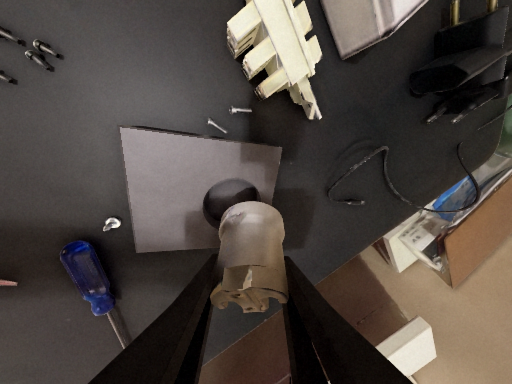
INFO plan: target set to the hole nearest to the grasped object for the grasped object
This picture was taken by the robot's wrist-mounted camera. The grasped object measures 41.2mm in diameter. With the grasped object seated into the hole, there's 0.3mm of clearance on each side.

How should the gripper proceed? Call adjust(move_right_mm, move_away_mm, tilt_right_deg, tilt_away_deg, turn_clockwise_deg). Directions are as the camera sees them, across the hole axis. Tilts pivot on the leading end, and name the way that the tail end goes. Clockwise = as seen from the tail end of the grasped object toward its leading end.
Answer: adjust(-8.0, -9.9, 18, -12, 0)
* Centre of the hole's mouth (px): (233, 206)
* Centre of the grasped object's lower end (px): (252, 223)
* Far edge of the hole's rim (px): (242, 229)
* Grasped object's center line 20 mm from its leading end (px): (251, 251)
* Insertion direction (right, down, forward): [-0.26, -0.36, 0.89]
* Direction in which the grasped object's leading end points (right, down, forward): [0.00, -0.62, 0.78]
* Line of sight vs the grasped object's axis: 50 degrees
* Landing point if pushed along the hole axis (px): (247, 213)
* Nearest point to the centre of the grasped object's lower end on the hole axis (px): (236, 215)
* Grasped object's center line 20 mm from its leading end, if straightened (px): (260, 243)
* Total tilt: 22 degrees
